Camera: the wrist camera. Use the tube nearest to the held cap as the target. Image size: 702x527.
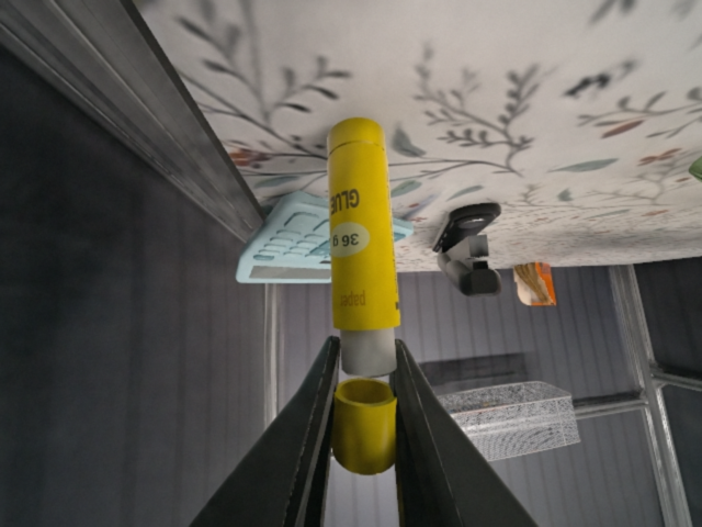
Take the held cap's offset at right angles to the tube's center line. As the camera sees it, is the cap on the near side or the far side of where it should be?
the far side
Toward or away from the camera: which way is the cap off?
Away from the camera
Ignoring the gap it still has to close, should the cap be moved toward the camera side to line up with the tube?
Yes
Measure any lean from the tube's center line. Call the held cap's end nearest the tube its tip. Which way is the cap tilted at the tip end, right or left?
Right
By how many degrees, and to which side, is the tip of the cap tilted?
4° to the right
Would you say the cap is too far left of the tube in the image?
Yes
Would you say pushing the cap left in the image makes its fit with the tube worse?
Yes
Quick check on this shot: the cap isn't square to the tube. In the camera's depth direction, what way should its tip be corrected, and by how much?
Away from the camera, 2°
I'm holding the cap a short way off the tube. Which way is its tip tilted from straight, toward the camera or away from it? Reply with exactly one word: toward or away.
toward
